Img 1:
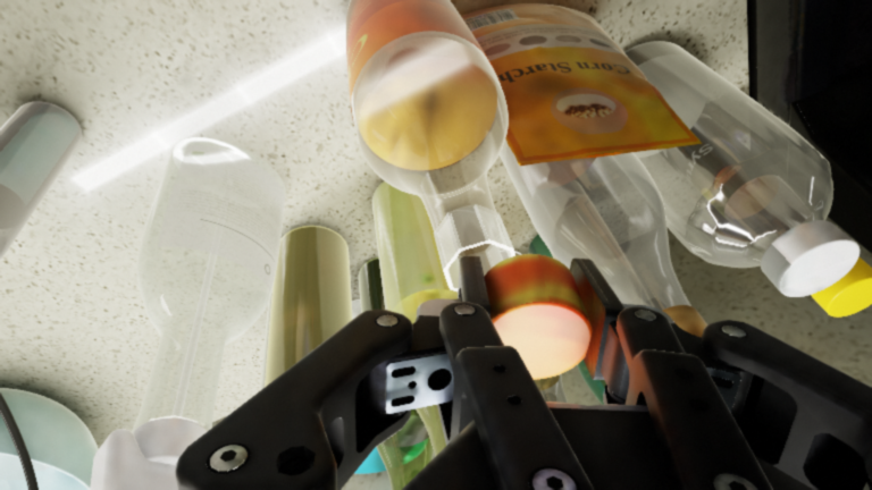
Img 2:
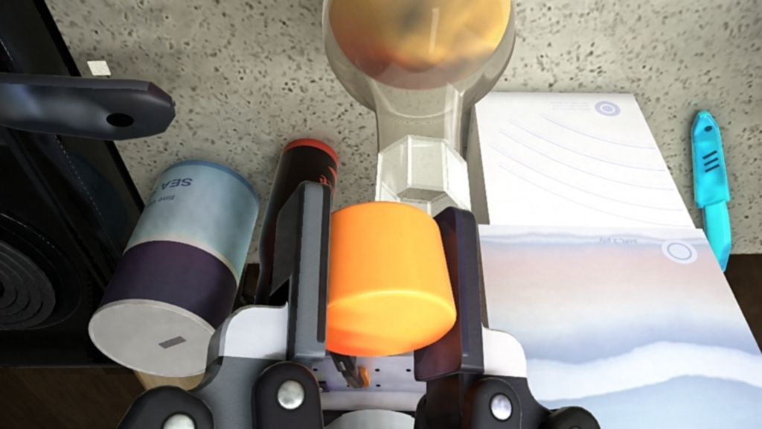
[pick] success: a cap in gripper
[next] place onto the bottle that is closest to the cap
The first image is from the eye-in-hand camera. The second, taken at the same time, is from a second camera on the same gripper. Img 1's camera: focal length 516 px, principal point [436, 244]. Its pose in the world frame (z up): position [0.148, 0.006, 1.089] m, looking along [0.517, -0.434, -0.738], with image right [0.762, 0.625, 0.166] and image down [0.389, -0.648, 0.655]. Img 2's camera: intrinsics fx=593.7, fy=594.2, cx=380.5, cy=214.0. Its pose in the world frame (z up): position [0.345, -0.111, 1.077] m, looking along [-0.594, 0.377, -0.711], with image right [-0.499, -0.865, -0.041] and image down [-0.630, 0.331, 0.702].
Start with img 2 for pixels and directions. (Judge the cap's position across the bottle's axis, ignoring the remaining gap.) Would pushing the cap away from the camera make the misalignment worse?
No
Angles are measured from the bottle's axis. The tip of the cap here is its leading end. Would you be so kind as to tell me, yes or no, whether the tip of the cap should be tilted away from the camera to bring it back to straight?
Yes
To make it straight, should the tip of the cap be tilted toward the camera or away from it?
The tip should be tilted 10° away from the camera.
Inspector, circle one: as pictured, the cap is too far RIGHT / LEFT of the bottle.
Left
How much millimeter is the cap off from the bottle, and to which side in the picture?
11 mm to the left
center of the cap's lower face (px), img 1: [526, 291]
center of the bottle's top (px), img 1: [481, 269]
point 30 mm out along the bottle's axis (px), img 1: [505, 341]
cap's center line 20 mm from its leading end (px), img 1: [535, 337]
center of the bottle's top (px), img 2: [420, 220]
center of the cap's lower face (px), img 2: [373, 238]
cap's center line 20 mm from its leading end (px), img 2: [381, 317]
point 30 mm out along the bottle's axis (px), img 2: [421, 319]
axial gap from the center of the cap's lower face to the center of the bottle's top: 11 mm
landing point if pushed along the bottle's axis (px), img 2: [376, 204]
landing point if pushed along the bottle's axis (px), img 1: [516, 266]
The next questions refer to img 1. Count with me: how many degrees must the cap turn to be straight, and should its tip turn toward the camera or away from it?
10 degrees, toward the camera.
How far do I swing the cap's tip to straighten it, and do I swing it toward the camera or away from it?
10°, toward the camera
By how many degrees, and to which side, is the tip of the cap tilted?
8° to the right
